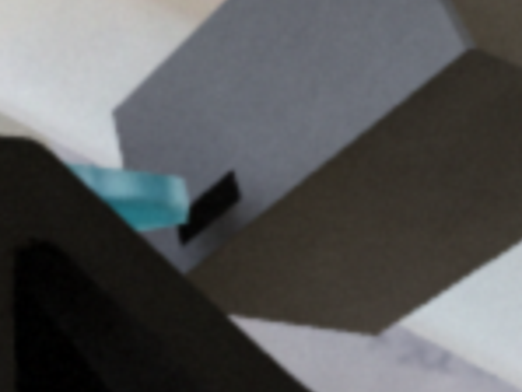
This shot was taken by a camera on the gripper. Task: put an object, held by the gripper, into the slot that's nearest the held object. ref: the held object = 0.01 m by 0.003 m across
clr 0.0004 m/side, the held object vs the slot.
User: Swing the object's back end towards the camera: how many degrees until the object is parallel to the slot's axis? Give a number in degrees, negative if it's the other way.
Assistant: -1.3
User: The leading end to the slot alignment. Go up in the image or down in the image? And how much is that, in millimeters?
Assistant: Up, 0.4 mm
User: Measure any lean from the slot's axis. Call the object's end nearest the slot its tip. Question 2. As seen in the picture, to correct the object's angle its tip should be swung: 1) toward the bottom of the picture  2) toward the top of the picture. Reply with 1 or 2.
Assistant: 1
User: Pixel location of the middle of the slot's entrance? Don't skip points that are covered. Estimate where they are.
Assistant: (206, 208)
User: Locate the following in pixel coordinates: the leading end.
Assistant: (186, 207)
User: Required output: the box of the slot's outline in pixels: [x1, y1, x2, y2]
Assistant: [174, 168, 241, 248]
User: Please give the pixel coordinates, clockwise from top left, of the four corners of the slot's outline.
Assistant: (174, 217), (233, 168), (241, 198), (181, 248)
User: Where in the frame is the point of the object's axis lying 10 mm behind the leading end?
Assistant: (113, 202)
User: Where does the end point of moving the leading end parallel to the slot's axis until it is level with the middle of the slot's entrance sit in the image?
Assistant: (207, 212)
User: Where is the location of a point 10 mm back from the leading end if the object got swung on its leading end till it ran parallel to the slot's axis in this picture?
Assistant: (114, 191)
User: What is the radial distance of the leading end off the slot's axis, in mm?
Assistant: 0.4 mm
